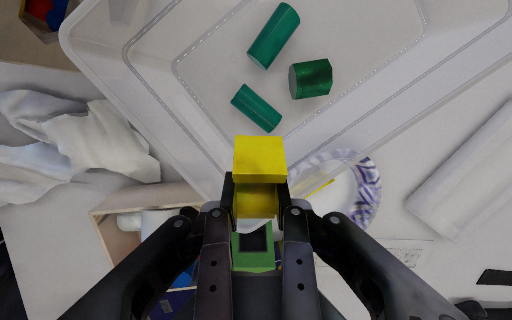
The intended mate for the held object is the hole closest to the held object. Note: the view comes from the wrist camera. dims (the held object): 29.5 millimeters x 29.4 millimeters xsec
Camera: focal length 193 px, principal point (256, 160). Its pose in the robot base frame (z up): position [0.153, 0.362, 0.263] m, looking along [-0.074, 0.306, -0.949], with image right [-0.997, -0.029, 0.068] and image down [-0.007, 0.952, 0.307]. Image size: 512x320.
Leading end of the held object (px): (255, 201)
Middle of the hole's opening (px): (253, 237)
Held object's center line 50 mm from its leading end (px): (258, 162)
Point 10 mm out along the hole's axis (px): (253, 234)
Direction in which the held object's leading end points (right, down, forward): [-0.05, 0.63, 0.77]
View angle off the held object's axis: 28°
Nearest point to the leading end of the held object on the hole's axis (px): (258, 194)
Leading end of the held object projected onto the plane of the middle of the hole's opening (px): (250, 242)

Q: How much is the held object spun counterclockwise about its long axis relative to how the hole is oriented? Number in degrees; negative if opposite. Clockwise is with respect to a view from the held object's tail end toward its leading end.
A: 0

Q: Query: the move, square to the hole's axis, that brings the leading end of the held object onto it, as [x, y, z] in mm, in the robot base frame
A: [-2.9, -2.9, -5.2]

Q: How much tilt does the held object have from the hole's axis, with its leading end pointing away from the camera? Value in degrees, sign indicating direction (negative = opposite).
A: +4

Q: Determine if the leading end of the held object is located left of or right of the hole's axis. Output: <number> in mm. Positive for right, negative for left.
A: -2.0

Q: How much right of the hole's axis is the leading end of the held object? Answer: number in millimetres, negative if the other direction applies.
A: -2.0

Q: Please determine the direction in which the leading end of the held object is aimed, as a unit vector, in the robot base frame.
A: [-0.01, 0.84, -0.54]

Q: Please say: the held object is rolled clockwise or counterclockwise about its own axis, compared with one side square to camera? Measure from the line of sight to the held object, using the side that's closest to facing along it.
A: Counterclockwise

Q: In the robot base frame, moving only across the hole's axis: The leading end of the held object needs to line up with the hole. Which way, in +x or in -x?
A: -x

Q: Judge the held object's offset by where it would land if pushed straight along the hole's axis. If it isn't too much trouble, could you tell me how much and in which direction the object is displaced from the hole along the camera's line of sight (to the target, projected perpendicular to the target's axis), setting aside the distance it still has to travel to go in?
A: 6.3 mm toward the camera

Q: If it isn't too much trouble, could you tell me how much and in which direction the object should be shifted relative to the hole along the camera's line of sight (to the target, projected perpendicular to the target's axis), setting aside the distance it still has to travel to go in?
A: 6.3 mm away from the camera

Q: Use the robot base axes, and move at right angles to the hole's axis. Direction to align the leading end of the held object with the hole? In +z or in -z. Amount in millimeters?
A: -z, 5.2 mm

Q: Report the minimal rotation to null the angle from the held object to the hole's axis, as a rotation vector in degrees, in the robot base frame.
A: [4, 0, -1]
